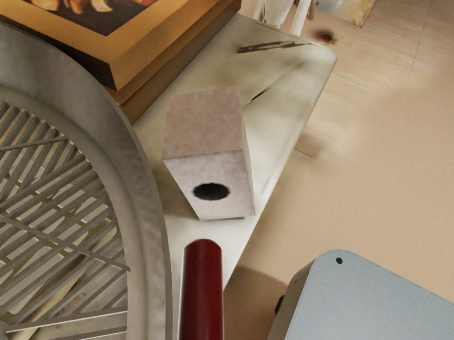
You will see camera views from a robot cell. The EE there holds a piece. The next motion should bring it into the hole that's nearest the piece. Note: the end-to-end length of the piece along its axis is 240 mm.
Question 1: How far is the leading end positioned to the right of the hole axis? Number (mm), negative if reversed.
-4.5
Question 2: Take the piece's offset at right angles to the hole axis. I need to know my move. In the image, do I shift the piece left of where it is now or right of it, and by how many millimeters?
Right of it, 4.5 mm
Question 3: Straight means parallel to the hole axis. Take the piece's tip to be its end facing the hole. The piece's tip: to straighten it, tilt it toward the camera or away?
Toward, by 3°.
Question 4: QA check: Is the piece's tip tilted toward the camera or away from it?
The tip is tilted 3° away from the camera.
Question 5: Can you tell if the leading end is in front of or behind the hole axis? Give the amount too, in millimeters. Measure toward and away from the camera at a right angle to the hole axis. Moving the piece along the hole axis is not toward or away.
Behind, 1.6 mm
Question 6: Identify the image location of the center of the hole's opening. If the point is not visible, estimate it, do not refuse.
(211, 192)
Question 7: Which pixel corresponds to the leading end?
(202, 243)
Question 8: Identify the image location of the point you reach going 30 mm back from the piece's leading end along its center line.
(201, 303)
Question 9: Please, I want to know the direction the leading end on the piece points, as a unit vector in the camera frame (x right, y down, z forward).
[-0.03, -0.81, 0.58]
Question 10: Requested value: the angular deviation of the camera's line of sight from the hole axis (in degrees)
62°
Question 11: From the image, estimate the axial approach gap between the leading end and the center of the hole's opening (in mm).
30.5 mm
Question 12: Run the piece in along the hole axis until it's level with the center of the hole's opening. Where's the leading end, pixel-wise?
(203, 193)
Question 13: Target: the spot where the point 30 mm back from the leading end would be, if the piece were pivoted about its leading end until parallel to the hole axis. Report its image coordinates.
(201, 304)
